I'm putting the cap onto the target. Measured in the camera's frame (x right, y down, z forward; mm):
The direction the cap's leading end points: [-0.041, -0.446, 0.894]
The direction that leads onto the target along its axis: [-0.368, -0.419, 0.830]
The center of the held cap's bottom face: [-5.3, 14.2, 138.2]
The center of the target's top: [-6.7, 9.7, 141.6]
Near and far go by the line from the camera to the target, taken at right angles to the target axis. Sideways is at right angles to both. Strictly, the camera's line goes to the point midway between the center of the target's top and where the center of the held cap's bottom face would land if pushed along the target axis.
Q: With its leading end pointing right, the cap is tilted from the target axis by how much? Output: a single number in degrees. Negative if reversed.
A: 17
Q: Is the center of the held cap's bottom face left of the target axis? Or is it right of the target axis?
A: Left
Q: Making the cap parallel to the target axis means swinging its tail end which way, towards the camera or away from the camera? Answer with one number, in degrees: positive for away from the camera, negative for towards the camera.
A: 9
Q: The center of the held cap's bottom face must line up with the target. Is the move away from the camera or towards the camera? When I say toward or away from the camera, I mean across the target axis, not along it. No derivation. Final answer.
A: Towards
